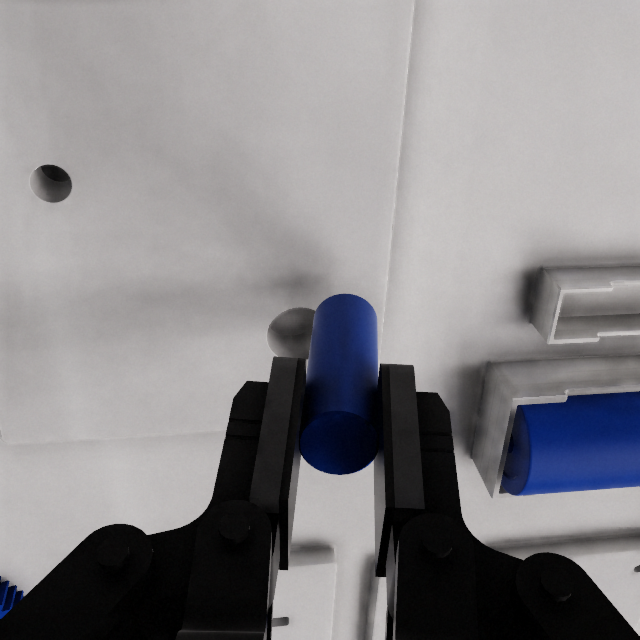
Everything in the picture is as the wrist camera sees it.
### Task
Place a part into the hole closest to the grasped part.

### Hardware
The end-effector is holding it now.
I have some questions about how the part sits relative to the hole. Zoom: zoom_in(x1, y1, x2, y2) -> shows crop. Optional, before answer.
zoom_in(180, 150, 500, 470)
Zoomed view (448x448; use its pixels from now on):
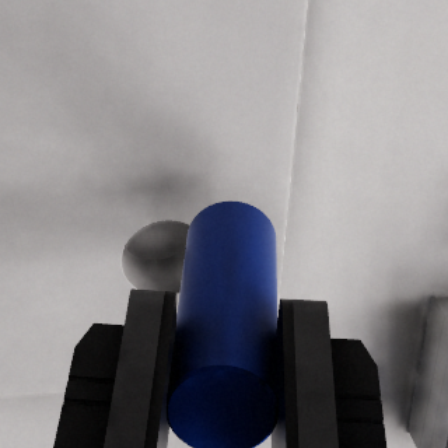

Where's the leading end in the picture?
(231, 239)

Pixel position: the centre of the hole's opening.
(165, 259)

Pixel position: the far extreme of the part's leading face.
(241, 276)

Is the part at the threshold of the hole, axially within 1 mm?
No

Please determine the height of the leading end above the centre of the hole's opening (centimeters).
1.19

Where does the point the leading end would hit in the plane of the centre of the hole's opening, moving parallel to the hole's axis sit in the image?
(220, 207)

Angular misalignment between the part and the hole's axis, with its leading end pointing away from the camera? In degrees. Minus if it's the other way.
4

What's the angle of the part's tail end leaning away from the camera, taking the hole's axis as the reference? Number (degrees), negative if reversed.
-4

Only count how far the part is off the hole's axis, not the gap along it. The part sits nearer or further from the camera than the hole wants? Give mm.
Nearer, 7.4 mm.

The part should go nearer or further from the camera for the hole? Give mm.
Further, 7.4 mm.

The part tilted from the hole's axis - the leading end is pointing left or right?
Right

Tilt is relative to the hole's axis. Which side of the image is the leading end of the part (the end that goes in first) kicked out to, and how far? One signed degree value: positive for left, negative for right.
-12°
